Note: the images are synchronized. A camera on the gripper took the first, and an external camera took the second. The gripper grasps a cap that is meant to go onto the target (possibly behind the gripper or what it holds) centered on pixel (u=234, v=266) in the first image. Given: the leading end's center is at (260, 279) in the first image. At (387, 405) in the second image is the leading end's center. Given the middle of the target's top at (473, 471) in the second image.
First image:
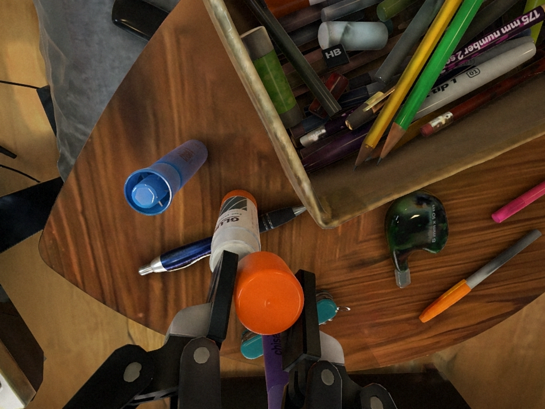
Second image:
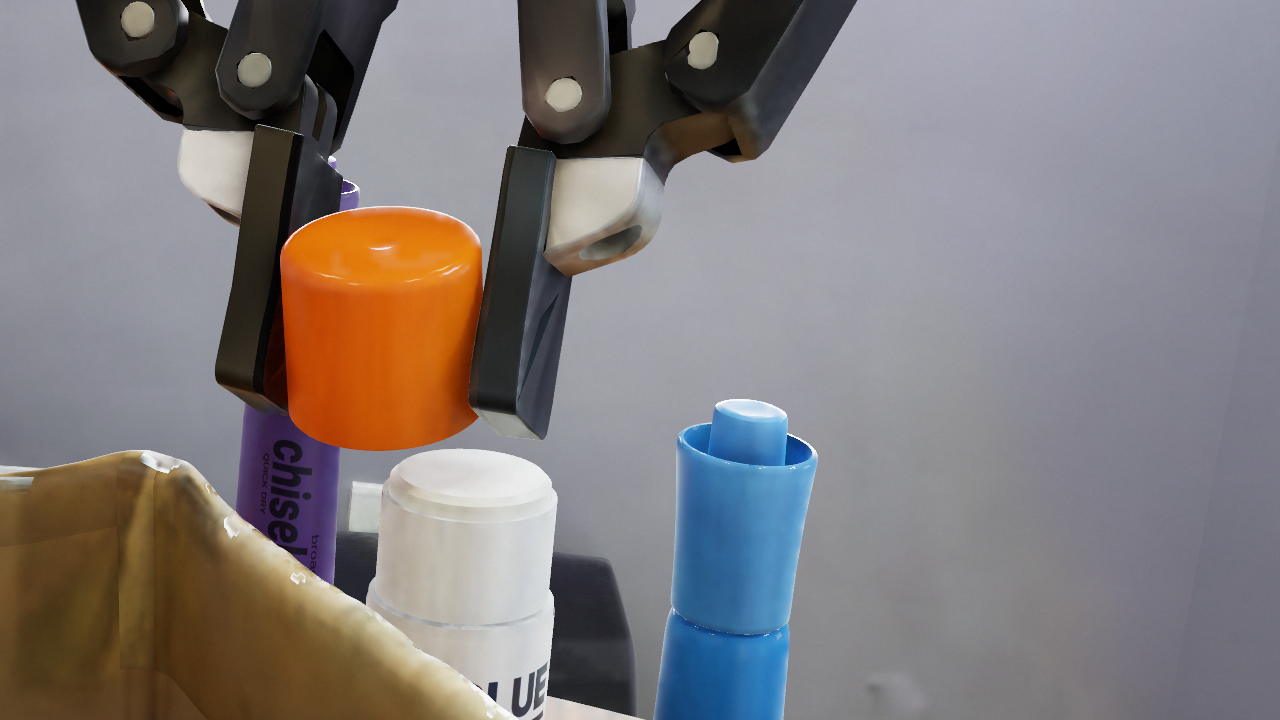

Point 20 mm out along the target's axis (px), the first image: (233, 289)
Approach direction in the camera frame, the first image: [-0.09, -0.30, 0.95]
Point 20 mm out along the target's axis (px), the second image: (483, 335)
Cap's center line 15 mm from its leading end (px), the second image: (381, 308)
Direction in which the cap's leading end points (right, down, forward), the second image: [0.02, 0.89, 0.45]
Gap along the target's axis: 8 mm
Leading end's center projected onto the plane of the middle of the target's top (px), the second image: (384, 460)
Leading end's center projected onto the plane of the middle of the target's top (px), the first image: (260, 270)
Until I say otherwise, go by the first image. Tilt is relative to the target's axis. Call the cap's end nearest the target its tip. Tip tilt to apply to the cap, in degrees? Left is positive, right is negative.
-7.2°
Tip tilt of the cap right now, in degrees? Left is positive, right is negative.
+7.2°
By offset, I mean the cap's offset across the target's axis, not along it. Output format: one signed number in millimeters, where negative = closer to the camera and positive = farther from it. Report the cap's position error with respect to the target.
3
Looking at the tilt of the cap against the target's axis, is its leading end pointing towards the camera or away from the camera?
Away
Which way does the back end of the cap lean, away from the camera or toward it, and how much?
Toward the camera, 9.2 degrees.
